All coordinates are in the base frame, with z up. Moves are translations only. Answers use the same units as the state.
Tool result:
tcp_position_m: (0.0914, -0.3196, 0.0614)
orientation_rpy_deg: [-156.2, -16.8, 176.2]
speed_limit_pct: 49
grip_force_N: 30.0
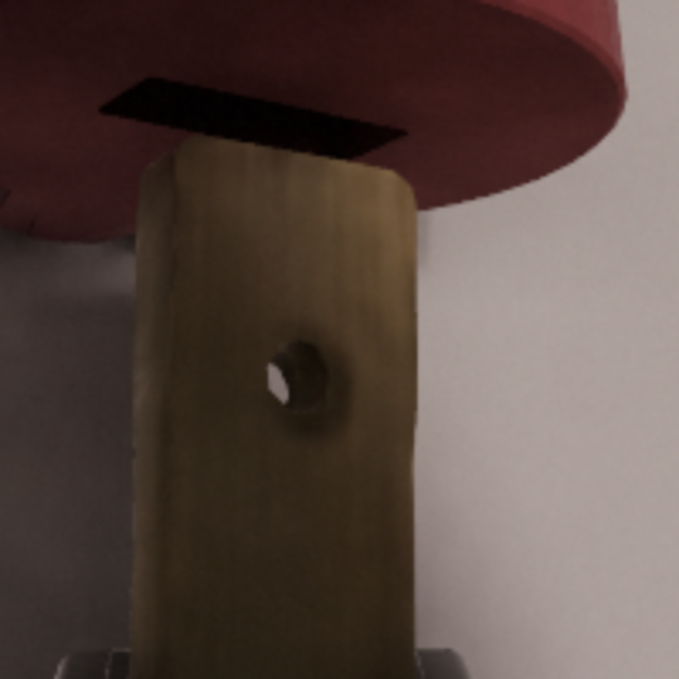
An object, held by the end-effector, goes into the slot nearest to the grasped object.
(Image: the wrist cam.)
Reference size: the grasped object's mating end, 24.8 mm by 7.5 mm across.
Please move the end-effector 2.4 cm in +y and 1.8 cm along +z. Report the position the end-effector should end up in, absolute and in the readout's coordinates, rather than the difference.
(0.0914, -0.2956, 0.0794)
